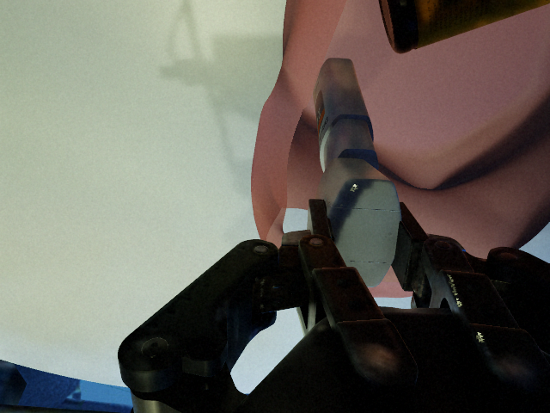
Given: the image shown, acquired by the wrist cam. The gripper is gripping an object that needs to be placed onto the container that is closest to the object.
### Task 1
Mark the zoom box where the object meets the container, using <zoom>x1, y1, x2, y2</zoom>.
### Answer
<zoom>250, 80, 500, 330</zoom>
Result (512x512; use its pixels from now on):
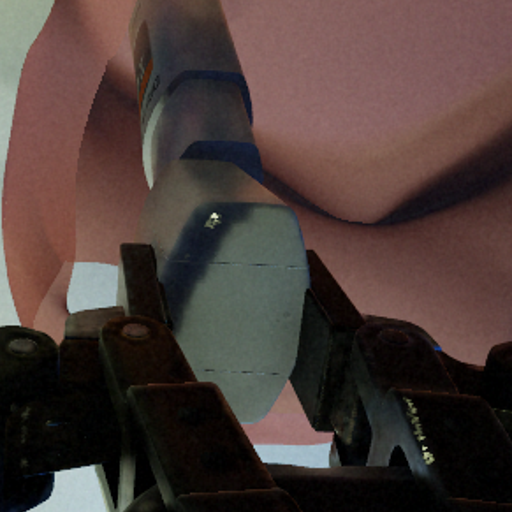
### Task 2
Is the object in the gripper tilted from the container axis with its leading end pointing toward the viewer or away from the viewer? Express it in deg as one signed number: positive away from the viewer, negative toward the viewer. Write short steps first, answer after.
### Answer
If it were straight, the object would be seen about 45° from end-on
It's seen about 20° from end-on
Its back end leans 45 - 20 = 25° toward the viewer, so its leading end points away from the viewer
Answer: 25
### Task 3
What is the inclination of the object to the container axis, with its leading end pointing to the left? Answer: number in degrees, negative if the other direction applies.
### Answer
7
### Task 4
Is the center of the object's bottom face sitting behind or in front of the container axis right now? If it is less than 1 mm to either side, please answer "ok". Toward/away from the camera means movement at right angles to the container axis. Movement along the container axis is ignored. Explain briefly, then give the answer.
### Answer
Leading end at (192, 251), container at (208, 205)
Gap along the axis ≈ 13.2 mm
Pushed straight on, it lands at (186, 215)
Its miss has a component of 5.8 px away from the viewer
Scale that way ≈ 2.9 px/mm
Offset = 5.8 / 2.9 = 2.0 mm
Answer: behind
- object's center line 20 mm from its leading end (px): (207, 278)
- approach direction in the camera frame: [0.01, -0.70, 0.71]
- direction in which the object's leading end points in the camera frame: [0.00, -0.31, 0.95]
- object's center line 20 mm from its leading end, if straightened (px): (202, 312)
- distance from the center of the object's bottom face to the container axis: 6.2 mm
